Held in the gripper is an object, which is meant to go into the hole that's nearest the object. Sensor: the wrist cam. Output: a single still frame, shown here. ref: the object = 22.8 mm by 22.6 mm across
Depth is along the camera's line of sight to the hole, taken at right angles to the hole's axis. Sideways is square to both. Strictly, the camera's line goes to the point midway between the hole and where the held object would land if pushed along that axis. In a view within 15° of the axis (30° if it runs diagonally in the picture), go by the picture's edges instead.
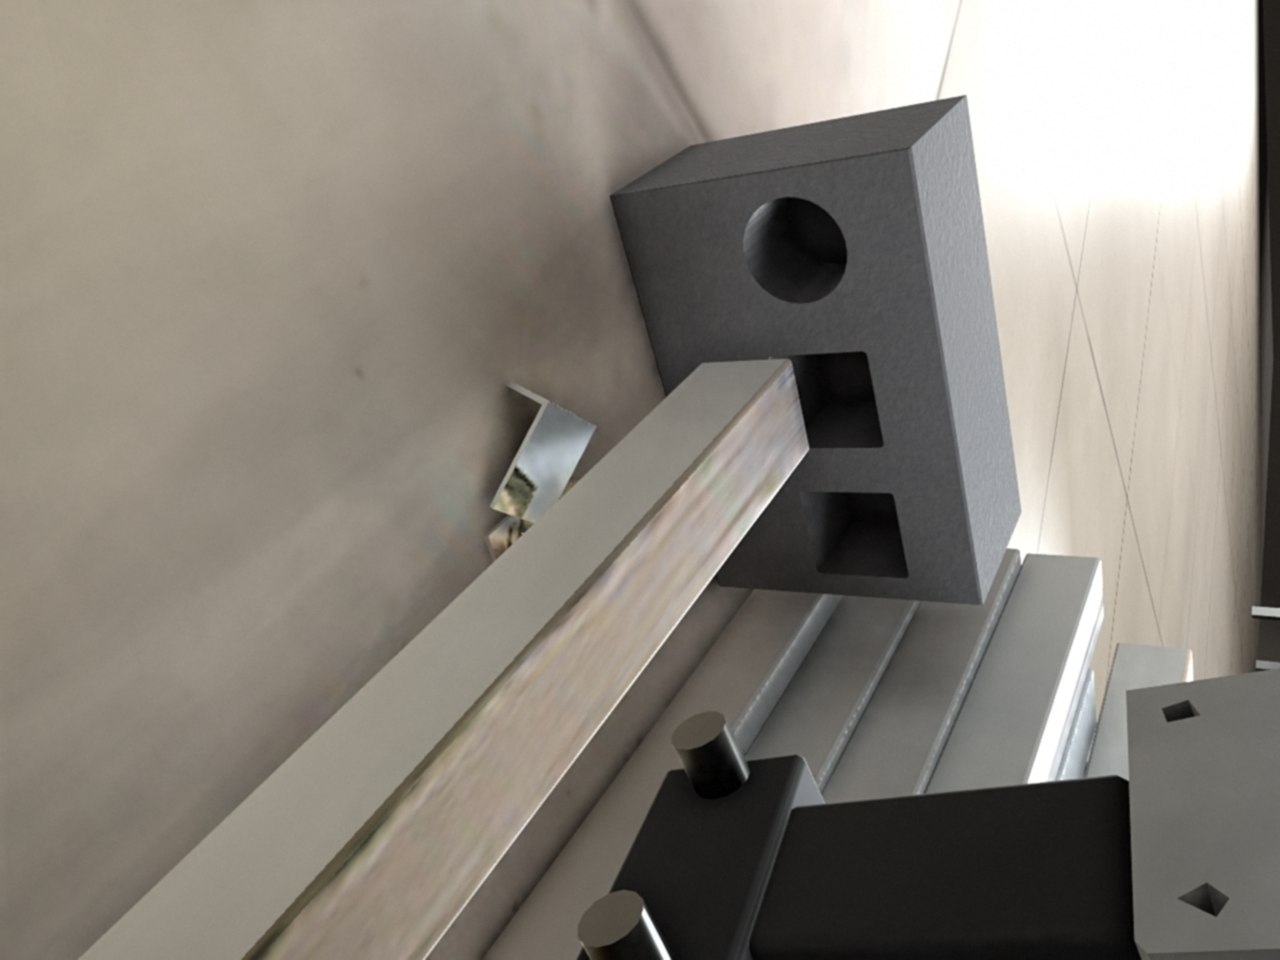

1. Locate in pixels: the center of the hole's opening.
(825, 402)

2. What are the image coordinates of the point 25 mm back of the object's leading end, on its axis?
(708, 458)

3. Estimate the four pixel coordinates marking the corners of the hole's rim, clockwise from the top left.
(767, 356), (866, 350), (884, 447), (788, 448)

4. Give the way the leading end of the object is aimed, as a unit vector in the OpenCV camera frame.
[0.47, -0.48, 0.74]

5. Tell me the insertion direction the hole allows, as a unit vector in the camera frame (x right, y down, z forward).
[0.47, -0.50, 0.73]

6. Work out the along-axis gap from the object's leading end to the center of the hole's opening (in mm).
23

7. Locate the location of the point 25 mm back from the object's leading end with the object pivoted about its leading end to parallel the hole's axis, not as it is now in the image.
(707, 460)

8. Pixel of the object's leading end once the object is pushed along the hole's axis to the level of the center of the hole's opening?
(791, 364)

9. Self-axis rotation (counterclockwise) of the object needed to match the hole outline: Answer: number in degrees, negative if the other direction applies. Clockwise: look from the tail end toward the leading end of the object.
+0.7

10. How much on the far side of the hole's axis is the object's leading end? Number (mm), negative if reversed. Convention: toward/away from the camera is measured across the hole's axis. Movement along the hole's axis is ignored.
-2

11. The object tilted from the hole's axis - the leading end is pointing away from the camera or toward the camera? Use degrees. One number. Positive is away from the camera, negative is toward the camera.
+1.2
